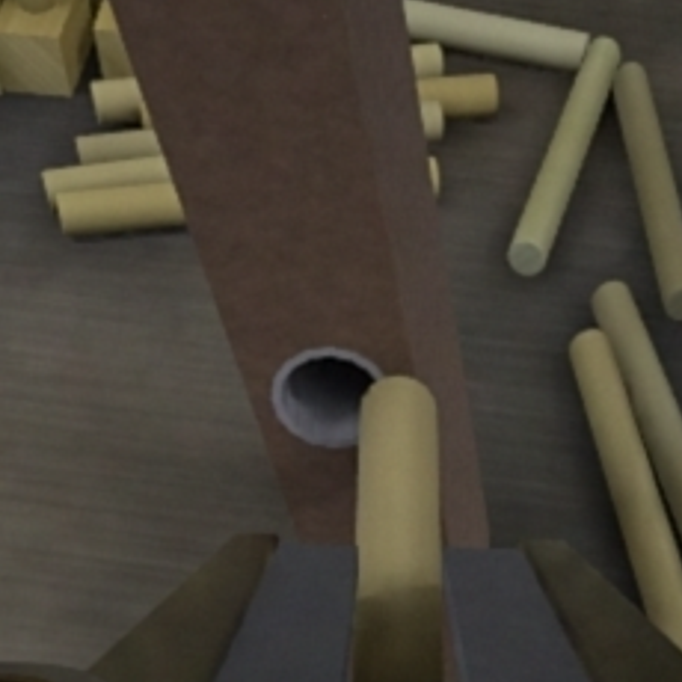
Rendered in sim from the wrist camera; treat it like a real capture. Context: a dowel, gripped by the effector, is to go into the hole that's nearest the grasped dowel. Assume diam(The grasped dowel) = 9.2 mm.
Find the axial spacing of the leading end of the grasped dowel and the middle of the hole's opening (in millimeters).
2.0
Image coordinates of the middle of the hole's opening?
[332, 399]
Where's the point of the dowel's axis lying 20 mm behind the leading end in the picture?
[398, 513]
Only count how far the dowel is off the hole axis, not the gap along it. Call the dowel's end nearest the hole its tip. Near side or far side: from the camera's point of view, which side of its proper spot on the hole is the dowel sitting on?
Near side
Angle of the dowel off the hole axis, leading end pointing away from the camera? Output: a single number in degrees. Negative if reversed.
6.8
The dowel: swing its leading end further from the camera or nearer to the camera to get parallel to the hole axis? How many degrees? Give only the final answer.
6.8° nearer
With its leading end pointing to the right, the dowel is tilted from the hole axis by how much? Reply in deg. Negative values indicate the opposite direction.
-0.2
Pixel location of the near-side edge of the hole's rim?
[332, 355]
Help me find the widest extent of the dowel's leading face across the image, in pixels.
76
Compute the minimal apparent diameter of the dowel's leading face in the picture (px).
67
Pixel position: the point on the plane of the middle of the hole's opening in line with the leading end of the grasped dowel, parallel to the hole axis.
[398, 397]
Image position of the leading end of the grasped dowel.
[398, 408]
